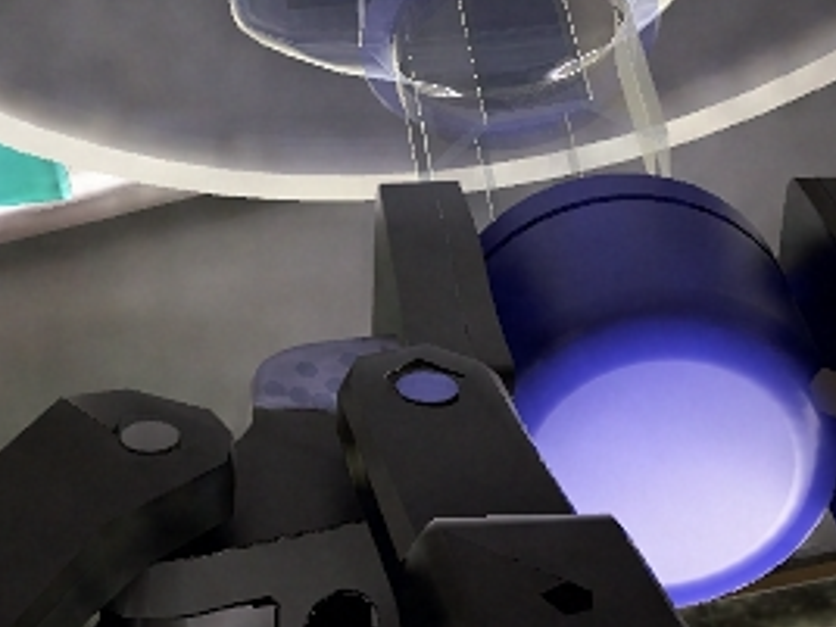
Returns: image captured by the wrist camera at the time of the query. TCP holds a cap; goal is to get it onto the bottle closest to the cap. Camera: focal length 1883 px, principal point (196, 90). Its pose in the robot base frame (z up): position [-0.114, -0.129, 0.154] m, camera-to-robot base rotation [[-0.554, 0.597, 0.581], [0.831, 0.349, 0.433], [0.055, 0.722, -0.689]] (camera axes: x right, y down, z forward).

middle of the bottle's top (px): (545, 188)
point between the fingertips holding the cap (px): (609, 291)
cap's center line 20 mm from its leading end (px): (653, 456)
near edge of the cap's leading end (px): (572, 179)
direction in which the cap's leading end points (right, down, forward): [0.03, -0.41, 0.91]
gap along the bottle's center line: 19.0 mm
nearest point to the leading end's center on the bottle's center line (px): (583, 344)
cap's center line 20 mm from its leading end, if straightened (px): (661, 520)
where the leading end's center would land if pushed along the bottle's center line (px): (571, 171)
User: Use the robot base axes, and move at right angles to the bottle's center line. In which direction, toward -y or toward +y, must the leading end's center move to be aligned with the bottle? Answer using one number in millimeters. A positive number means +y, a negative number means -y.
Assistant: -0.5
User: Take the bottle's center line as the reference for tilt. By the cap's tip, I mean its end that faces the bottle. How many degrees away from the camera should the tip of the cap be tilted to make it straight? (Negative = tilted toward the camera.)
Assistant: -23°
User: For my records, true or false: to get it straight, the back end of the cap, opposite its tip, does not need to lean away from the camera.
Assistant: False
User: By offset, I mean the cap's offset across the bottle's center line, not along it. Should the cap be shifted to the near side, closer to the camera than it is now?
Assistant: No
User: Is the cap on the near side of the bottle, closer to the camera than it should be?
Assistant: Yes
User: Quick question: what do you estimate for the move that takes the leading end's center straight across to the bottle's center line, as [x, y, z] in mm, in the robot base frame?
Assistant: [3.2, -0.5, 0.0]
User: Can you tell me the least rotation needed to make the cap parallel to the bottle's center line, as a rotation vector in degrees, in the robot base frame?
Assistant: [-16, 16, 0]
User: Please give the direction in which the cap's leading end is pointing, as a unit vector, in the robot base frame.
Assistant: [0.27, 0.28, -0.92]
